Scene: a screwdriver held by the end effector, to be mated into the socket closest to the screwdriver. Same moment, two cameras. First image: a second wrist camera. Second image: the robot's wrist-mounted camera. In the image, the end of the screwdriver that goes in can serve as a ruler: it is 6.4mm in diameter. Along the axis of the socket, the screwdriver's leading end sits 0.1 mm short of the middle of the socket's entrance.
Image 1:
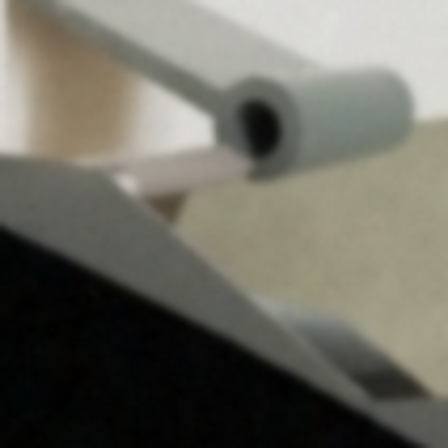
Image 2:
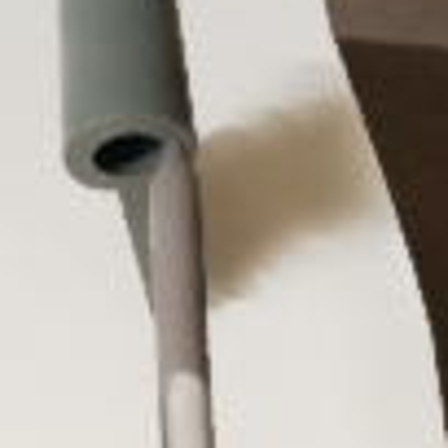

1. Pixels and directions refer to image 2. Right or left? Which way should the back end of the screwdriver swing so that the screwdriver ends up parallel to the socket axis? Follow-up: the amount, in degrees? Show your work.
Leading end at (174, 144)
30 mm back along its center line: (181, 317)
If it were straight, that would be at (195, 316)
The difference has a component of 14.2 px left
At about 8.38 px/mm, that's 14.2 / 8.38 = 1.7 mm
Its back end leans asin(1.7 / 30) = 3° that way, so its leading end points right
Answer: 3° right
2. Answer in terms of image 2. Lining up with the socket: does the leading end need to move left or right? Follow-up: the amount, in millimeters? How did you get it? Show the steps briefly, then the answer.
Leading end at (174, 144), socket at (130, 155)
Gap along the axis ≈ 0.1 mm
Pushed straight in, it lands at (173, 143)
Its miss has a component of 44.8 px right
Scale that way ≈ 7.61 px/mm
Offset = 44.8 / 7.61 = 5.9 mm
Answer: 5.9 mm left
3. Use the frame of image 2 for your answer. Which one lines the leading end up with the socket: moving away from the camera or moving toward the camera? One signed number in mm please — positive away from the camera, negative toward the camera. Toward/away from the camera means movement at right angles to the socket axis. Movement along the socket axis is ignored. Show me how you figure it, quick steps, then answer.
Image 2: leading end at (174, 144), socket at (130, 155)
Image 1: leading end at (249, 164), socket at (255, 129)
Let g be the gap along the axis, d the offset away from image 2's camera, and s the offset to the right in image 2
s ≈ 5.9 mm
In image 2 it looks -1.1 mm out along the axis: 0.76 g + 0.65 d - 0.02 s = -1.1
In image 1 it looks 5.7 mm across the axis (down is positive): -0.6 d + 0.8 s = 5.7
Solving: g = 0.1 mm, d = -1.6 mm
Answer: 1.6
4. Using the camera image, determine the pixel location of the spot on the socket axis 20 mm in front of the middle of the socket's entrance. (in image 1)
(192, 139)
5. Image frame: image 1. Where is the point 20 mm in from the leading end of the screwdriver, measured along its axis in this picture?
(188, 171)
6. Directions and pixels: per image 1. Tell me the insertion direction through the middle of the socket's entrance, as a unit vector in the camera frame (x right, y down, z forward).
[0.61, 0.00, 0.79]
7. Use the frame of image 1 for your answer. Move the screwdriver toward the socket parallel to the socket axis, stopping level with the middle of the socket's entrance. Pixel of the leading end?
(249, 164)
